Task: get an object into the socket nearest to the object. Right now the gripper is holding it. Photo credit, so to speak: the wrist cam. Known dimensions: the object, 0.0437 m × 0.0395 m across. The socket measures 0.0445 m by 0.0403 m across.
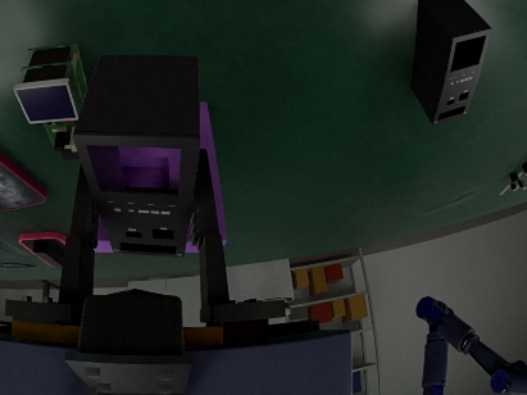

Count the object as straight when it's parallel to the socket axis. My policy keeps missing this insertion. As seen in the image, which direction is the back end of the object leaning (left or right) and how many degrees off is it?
Left, 6 degrees
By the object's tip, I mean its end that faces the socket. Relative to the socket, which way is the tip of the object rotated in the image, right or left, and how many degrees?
Right, 6 degrees
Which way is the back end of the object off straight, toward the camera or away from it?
Away from the camera, by 3°.
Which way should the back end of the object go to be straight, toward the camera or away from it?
Toward the camera, by 3°.
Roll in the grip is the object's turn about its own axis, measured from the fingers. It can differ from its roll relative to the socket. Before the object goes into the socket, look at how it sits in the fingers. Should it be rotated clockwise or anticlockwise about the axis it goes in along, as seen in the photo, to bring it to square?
It should be rotated anticlockwise.
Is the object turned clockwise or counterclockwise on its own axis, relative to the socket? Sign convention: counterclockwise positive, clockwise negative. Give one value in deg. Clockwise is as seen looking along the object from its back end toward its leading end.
-6
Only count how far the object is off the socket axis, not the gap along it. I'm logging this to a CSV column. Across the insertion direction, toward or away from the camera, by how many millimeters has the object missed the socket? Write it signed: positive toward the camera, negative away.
25
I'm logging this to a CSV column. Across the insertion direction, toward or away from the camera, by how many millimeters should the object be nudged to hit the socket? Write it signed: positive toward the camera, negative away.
-25
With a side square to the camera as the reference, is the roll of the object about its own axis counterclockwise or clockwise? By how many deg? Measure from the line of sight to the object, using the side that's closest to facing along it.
clockwise, 9°
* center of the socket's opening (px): [137, 185]
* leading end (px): [152, 220]
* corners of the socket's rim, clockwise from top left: [107, 156], [168, 157], [171, 218], [104, 217]
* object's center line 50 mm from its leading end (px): [148, 169]
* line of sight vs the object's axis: 27°
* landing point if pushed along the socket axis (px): [151, 224]
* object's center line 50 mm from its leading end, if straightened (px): [159, 175]
